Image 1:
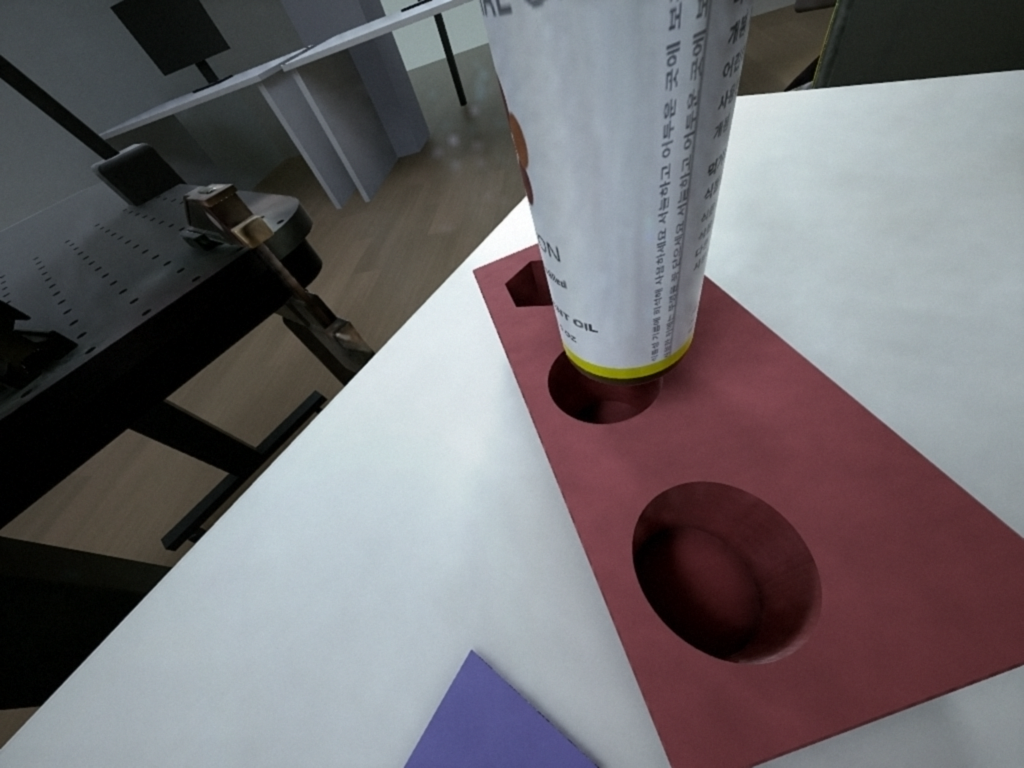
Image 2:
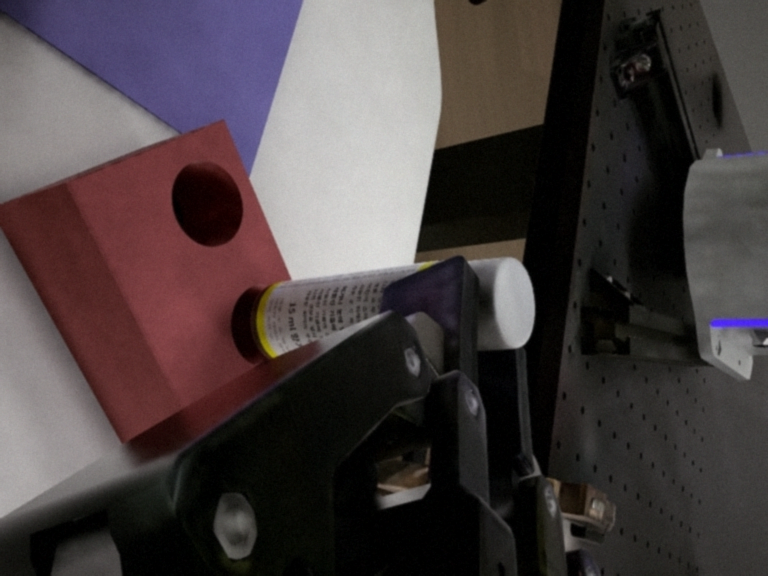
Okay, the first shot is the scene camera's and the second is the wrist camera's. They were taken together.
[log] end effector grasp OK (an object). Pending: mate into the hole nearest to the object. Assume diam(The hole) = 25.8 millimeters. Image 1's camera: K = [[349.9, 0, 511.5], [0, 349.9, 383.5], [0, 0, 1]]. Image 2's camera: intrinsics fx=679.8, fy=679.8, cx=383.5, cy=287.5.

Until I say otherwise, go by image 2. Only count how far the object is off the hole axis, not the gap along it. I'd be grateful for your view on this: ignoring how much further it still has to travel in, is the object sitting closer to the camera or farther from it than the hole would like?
closer

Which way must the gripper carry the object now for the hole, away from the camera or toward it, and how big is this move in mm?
Away from the camera, 4.9 mm.

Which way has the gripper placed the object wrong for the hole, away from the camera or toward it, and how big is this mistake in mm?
Toward the camera, 4.9 mm.
